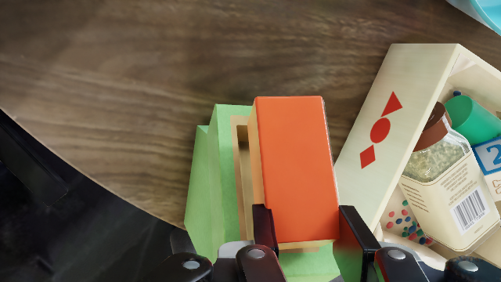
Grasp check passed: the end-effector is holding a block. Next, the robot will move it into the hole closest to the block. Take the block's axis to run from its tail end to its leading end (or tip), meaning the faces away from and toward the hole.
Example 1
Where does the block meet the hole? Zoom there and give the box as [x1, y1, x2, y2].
[170, 22, 430, 282]
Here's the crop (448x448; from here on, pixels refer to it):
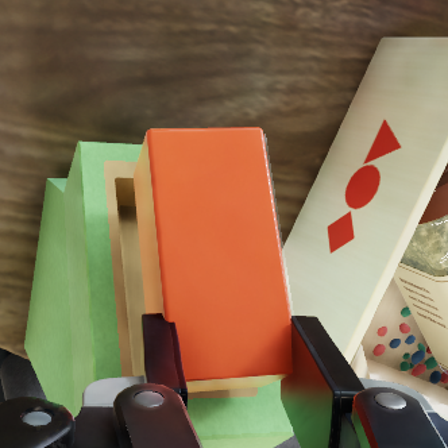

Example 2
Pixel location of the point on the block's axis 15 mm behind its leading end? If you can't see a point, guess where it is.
x=209, y=261

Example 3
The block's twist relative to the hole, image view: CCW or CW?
CCW

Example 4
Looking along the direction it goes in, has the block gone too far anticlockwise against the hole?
Yes

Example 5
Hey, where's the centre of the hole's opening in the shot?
x=176, y=270

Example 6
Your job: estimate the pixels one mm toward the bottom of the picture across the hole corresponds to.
3.2

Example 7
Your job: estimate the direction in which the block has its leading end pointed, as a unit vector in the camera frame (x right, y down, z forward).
[-0.15, 0.33, 0.93]

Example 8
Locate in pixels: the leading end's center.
x=195, y=276

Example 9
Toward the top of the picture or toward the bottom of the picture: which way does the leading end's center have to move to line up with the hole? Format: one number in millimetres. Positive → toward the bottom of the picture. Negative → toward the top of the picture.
-5.9

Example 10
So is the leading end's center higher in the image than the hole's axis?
no

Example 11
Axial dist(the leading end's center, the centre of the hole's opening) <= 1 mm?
no

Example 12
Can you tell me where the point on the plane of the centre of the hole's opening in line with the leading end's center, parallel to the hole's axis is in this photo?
x=185, y=291

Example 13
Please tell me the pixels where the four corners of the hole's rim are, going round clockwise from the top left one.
x=114, y=177, x=212, y=181, x=244, y=374, x=133, y=377

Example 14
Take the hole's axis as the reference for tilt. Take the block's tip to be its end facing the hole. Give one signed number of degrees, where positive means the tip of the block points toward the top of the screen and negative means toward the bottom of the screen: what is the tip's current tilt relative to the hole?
11

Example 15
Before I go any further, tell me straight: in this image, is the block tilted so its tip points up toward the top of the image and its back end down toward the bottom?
Yes

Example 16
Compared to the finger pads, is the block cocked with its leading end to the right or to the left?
left

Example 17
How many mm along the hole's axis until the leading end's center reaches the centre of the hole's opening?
9.8 mm

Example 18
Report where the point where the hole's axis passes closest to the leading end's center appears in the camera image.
x=185, y=255

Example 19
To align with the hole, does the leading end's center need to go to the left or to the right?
left

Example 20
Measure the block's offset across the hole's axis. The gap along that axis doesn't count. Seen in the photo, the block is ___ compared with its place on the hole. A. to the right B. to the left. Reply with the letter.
A
